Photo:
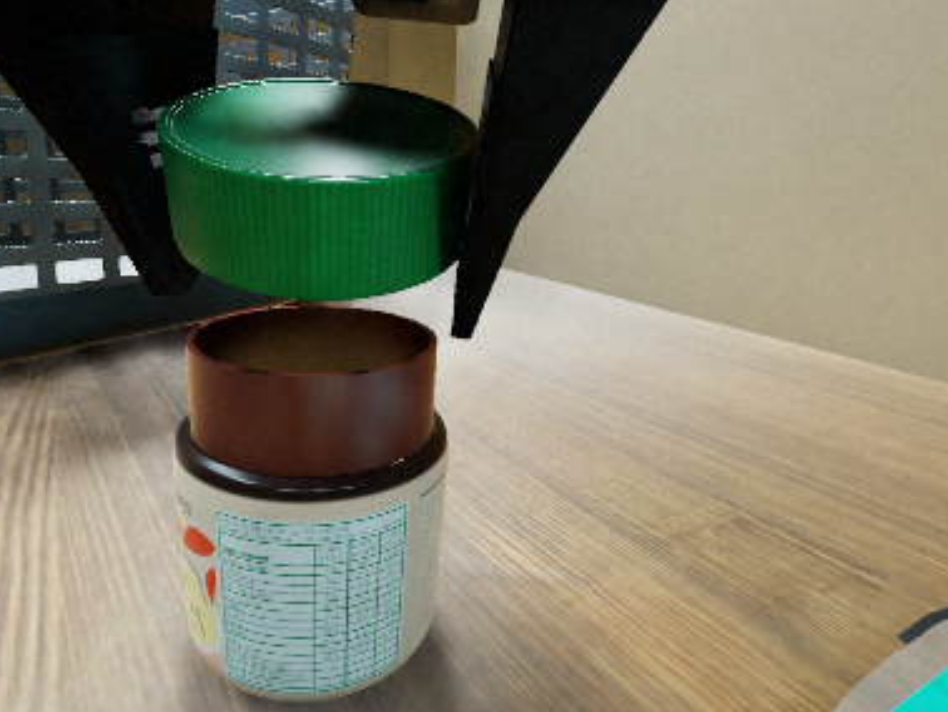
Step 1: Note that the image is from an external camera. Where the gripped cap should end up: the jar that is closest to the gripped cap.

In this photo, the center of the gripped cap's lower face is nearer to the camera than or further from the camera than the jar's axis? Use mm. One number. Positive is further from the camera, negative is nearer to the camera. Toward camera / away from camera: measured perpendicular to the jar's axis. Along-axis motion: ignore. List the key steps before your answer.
Bottom at [325, 221], jar at [315, 333]
Gap along the axis ≈ 26.3 mm
Pushed straight on, it lands at [324, 328]
Its miss has a component of 5.6 px further from the camera
Scale that way ≈ 1.12 px/mm
Offset = 5.6 / 1.12 = 5.0 mm
Answer: 5.0

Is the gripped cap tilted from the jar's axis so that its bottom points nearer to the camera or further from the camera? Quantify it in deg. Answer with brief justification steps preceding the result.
If it were straight, the gripped cap would be seen about 84° from end-on
It's seen about 64° from end-on
Its rear end leans 84 - 64 = 20° nearer to the camera, so its bottom points further from the camera
Answer: Further, 20°

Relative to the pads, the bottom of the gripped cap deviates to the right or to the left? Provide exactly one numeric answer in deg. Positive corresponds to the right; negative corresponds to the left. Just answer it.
0
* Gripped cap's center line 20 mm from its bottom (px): [324, 137]
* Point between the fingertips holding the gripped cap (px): [319, 298]
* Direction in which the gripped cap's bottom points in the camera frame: [-0.08, 0.80, 0.60]
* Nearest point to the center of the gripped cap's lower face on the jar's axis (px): [316, 223]
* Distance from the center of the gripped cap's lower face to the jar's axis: 5.5 mm
